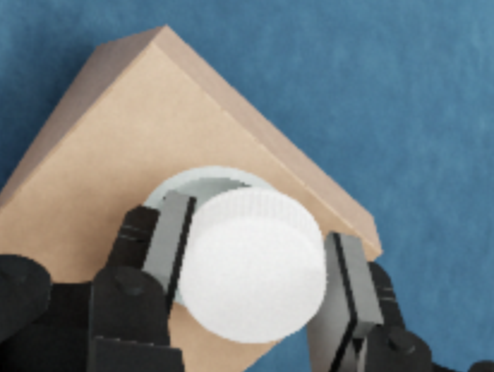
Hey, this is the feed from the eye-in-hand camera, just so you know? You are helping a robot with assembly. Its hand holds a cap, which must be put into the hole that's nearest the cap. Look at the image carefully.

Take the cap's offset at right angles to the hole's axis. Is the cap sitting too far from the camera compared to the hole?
No
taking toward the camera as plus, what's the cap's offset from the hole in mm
+9.7 mm
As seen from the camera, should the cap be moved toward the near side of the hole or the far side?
far
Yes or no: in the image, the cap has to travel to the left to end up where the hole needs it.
Yes
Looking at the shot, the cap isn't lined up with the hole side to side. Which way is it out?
Right
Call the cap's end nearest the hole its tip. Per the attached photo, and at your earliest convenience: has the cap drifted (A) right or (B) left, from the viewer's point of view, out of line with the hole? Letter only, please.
A
